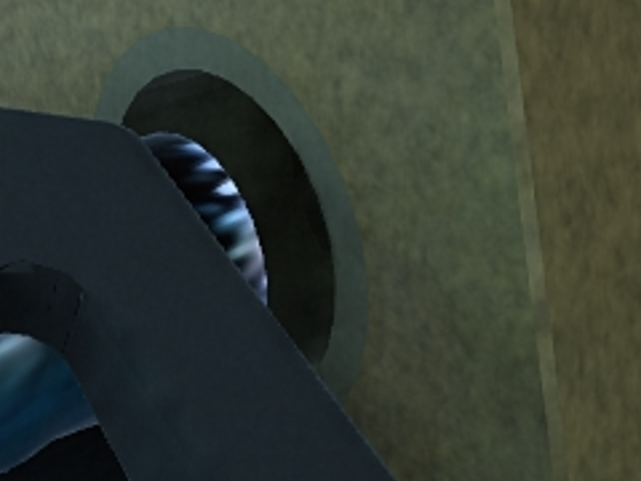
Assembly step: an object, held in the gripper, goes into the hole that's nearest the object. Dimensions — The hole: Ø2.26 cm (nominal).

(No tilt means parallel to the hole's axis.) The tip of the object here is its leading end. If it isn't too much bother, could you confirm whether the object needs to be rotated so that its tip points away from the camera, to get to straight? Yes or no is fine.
Yes
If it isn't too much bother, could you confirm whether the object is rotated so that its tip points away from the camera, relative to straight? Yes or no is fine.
No
